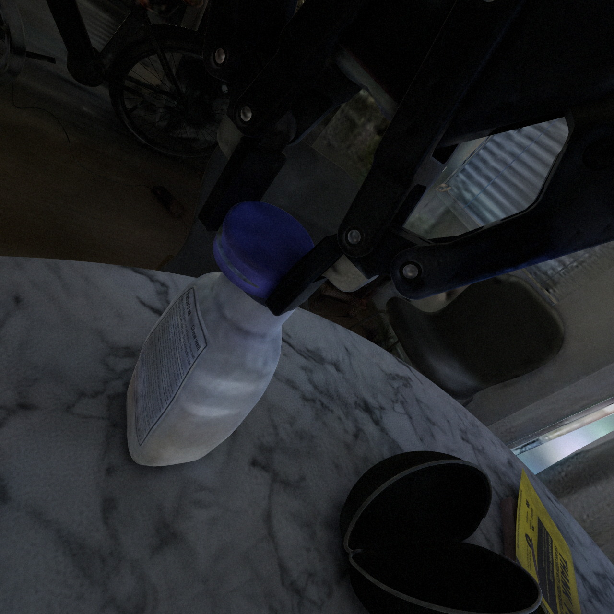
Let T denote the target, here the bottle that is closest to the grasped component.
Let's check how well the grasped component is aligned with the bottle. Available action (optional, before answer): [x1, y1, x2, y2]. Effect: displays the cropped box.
[160, 190, 360, 390]
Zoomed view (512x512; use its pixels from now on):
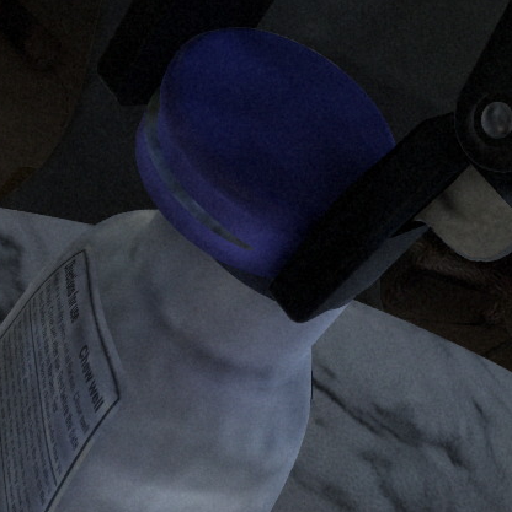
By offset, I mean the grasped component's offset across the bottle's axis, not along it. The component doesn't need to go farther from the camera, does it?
No, it doesn't.
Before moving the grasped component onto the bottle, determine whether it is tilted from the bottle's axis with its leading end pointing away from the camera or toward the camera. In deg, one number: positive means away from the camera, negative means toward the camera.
10
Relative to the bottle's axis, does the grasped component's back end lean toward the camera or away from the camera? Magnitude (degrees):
toward, 10 degrees
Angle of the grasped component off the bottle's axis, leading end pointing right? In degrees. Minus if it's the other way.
1
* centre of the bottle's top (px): (274, 227)
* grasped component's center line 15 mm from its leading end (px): (295, 116)
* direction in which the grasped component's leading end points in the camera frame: [-0.51, 0.54, 0.67]
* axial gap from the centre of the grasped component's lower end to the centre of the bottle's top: 4.5 mm
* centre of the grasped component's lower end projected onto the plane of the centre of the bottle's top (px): (240, 198)
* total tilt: 10 degrees
